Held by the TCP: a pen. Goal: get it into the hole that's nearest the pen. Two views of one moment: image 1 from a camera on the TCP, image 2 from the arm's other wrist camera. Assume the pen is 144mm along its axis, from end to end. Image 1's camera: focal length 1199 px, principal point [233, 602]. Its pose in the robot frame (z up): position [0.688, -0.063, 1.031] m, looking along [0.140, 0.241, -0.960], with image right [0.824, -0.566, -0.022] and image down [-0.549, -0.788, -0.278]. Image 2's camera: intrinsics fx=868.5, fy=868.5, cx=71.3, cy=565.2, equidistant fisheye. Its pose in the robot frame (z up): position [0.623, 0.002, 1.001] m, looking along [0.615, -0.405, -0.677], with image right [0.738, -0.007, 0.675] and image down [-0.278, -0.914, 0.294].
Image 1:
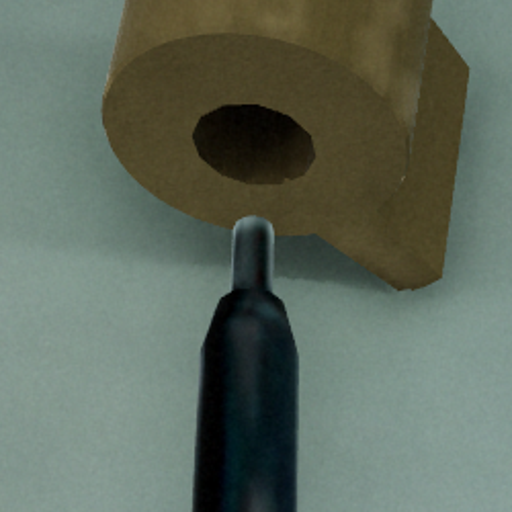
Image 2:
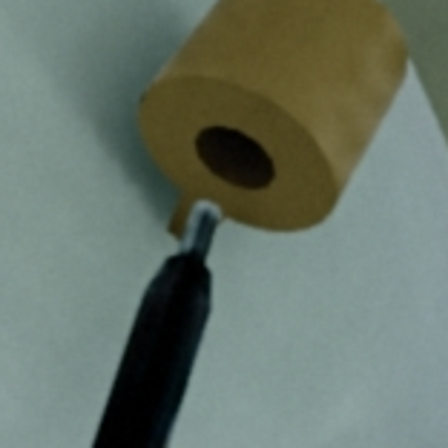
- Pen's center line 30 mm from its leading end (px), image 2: [153, 375]
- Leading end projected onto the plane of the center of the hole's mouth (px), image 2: [235, 165]

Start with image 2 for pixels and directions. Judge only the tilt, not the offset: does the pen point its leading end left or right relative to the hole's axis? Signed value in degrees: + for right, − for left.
-12
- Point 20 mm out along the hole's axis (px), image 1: [224, 299]
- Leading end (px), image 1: [253, 230]

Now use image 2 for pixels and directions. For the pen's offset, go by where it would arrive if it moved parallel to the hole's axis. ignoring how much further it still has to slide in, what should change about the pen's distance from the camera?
make it closer

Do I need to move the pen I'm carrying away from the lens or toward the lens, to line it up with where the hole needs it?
I need to move it toward the lens.
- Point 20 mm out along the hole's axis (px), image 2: [177, 246]
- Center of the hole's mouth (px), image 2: [234, 158]
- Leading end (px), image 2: [206, 209]
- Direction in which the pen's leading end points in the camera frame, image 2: [0.31, -0.94, 0.15]
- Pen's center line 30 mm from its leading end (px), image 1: [246, 455]
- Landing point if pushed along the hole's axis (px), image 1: [267, 152]
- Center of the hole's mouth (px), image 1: [253, 146]
